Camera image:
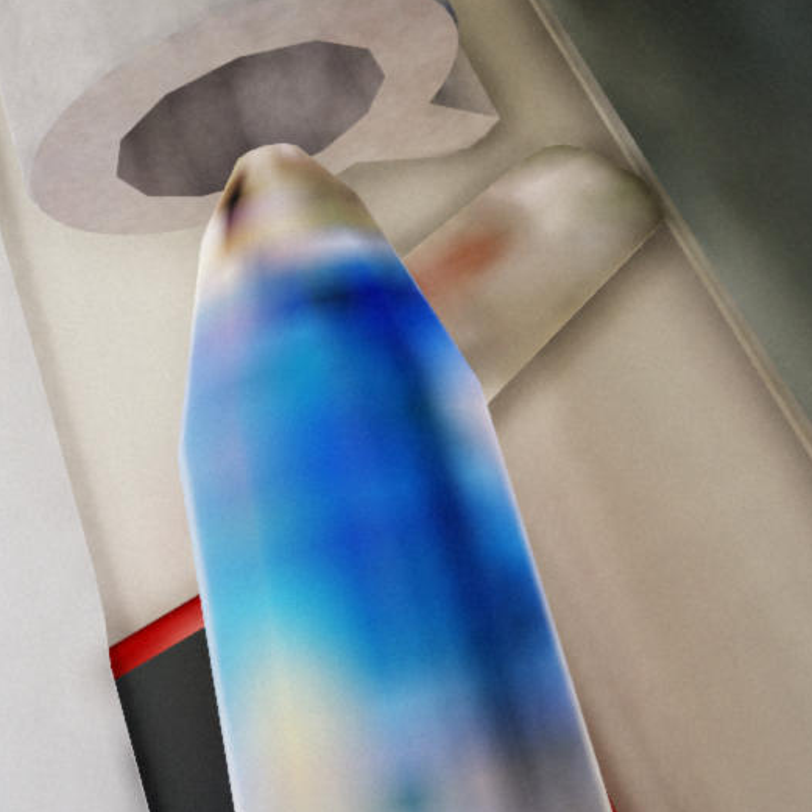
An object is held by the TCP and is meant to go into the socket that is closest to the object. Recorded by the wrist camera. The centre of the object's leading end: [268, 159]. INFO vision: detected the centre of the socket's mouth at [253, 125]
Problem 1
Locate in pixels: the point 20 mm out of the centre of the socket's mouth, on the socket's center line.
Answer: [338, 335]
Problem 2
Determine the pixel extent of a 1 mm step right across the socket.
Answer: 11.2
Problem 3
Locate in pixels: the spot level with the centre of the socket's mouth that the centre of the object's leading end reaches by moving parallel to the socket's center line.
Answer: [255, 125]
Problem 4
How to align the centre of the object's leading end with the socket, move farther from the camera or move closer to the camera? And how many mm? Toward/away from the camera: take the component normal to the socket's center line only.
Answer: 0 mm
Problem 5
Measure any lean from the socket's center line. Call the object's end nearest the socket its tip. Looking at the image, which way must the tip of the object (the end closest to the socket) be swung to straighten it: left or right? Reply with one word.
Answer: left
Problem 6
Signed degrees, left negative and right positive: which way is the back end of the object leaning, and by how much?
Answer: -8°
